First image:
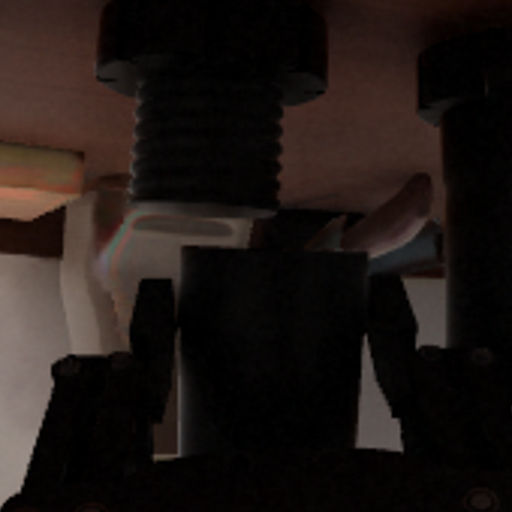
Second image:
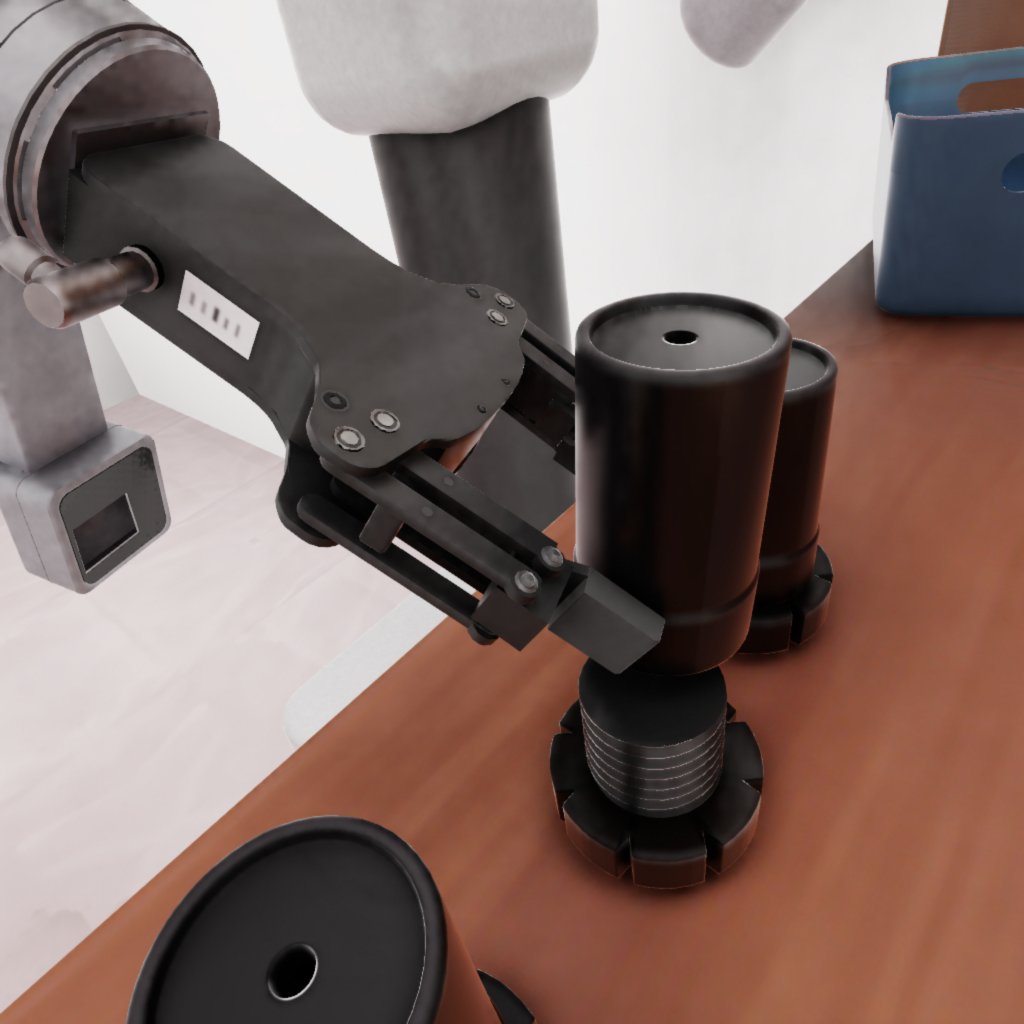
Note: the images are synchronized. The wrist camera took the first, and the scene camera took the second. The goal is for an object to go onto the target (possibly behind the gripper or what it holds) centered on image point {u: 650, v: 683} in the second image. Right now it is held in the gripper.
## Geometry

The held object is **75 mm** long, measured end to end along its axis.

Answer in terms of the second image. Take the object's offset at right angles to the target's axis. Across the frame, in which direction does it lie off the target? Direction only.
right
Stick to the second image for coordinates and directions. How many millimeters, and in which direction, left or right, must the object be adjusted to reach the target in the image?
3 mm, left
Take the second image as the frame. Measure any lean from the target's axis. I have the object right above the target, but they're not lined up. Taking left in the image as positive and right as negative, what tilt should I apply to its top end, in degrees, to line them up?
3°
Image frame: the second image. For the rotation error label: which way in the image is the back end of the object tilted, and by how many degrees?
Right, 3°
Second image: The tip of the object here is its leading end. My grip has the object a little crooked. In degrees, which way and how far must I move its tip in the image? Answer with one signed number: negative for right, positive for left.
-3°
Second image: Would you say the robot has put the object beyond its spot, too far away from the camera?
Yes
